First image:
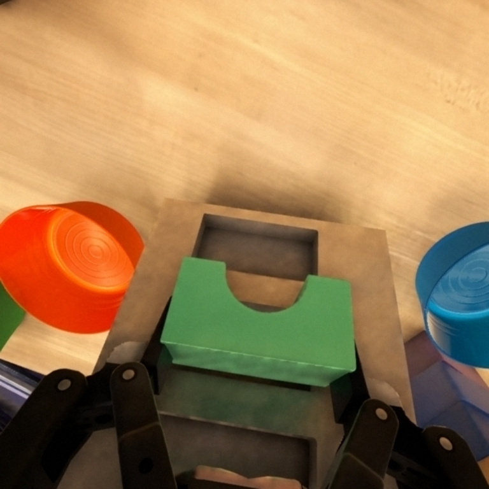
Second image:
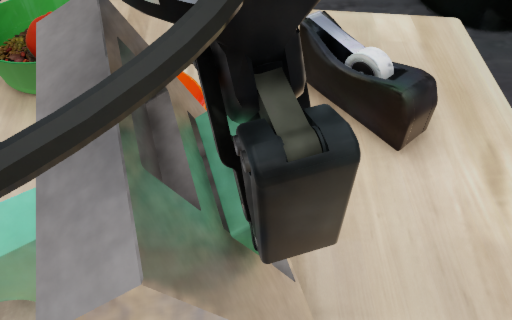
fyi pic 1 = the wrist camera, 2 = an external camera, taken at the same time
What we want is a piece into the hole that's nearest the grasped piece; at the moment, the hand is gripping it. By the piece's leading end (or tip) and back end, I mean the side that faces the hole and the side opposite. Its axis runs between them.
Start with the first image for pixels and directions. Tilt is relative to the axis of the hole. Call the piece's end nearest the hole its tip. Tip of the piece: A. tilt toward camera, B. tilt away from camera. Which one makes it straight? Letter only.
A
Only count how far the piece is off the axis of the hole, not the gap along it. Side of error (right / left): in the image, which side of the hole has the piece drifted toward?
Right
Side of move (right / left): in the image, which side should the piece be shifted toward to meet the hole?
Left
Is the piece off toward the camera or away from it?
away
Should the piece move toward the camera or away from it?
toward
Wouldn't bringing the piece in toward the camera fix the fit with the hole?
Yes
